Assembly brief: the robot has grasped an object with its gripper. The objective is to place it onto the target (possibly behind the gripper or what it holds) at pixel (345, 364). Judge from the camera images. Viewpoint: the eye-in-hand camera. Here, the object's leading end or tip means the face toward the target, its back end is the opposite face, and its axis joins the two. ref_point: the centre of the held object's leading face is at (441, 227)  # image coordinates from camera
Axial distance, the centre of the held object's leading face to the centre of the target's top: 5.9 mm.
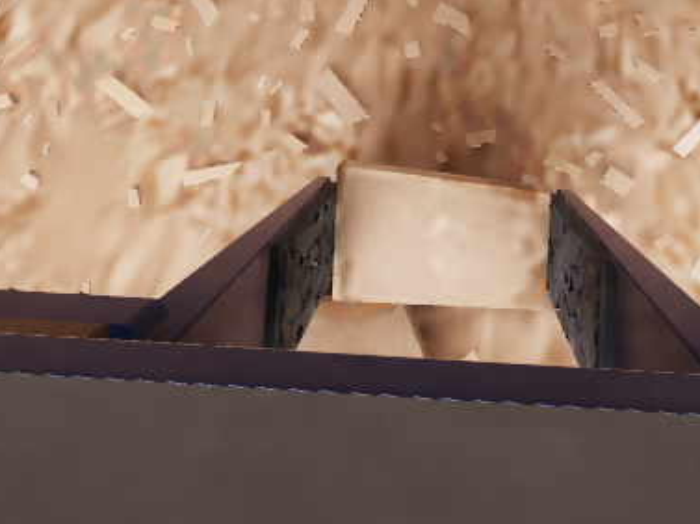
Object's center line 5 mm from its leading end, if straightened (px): (441, 226)
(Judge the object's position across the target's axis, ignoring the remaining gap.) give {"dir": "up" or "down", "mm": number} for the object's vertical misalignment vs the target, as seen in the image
{"dir": "up", "mm": 32.8}
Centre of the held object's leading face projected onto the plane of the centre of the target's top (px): (442, 228)
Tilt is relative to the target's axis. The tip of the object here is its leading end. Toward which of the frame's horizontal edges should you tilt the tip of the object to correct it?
Toward the bottom edge
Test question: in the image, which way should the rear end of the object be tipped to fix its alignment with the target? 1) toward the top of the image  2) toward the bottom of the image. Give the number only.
1
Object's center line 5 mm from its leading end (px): (441, 233)
